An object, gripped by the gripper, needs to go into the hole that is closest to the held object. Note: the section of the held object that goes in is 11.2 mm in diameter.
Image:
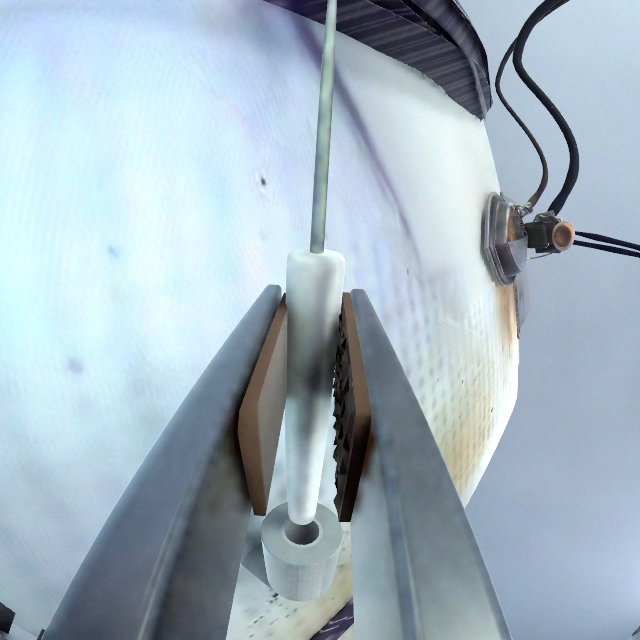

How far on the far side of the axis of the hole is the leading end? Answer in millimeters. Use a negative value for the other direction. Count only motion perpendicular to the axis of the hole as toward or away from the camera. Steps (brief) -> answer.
Leading end at (301, 515), hole at (302, 530)
Gap along the axis ≈ 7.4 mm
Pushed straight in, it lands at (301, 525)
Its miss has a component of 4.9 px farther from the camera
Scale that way ≈ 2.06 px/mm
Offset = 4.9 / 2.06 = 2.4 mm
=> 2.4
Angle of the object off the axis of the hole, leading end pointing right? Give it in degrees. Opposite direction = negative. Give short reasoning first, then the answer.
Leading end at (301, 515)
50 mm back along its center line: (306, 419)
If it were straight, that would be at (305, 416)
The difference has a component of 1.0 px right
At about 3.59 px/mm, that's 1.0 / 3.59 = 0.3 mm
Its tail end leans asin(0.3 / 50) = 0° that way
=> 0
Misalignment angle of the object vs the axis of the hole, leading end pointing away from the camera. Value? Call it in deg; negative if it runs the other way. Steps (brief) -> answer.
If it were straight, the object would be seen about 34° from end-on
It's seen about 32° from end-on
Its tail end leans 34 - 32 = 2° closer to the camera, so its leading end points farther from the camera
=> 2
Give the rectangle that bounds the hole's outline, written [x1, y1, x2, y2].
[284, 516, 319, 544]
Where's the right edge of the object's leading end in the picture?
(314, 516)
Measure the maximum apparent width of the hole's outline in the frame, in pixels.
35 px
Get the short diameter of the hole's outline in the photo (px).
28 px
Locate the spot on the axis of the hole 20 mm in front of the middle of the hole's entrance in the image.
(303, 501)
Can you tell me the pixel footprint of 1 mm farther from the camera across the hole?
2.1
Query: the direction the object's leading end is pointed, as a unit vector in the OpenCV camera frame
[-0.06, 0.91, 0.40]
